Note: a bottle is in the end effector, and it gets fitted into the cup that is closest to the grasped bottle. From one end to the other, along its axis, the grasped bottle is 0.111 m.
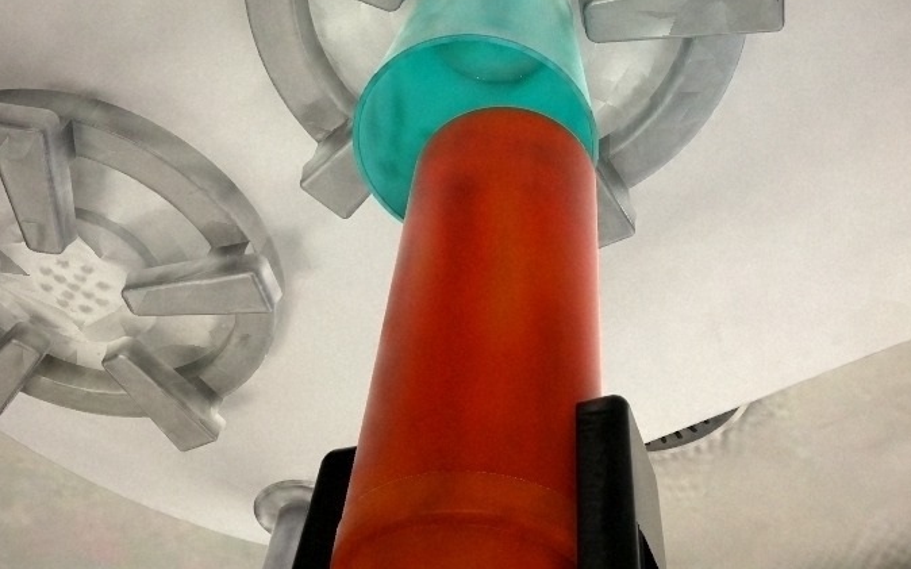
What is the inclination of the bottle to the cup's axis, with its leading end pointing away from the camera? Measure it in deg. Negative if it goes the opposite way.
-1
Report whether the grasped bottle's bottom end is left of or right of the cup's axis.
right
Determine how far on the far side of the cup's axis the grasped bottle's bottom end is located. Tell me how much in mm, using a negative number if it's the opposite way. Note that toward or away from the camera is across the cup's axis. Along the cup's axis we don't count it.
4.4
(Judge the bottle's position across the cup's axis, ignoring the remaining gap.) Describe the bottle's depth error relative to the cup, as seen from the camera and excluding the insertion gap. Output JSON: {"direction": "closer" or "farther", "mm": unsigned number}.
{"direction": "farther", "mm": 4.4}
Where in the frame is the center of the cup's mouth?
[474, 150]
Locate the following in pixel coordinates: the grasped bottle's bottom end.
[505, 182]
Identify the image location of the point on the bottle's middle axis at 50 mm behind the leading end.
[486, 364]
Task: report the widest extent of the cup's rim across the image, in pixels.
235 px
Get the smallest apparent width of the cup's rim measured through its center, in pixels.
200 px
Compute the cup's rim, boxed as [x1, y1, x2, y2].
[358, 41, 591, 243]
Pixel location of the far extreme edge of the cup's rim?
[463, 243]
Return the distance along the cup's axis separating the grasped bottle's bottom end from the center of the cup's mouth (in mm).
3.3 mm
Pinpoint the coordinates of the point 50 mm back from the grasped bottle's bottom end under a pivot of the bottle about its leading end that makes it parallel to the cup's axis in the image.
[486, 360]
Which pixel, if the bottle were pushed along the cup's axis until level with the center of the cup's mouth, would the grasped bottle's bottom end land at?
[506, 173]
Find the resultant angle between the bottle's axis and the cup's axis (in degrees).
1°
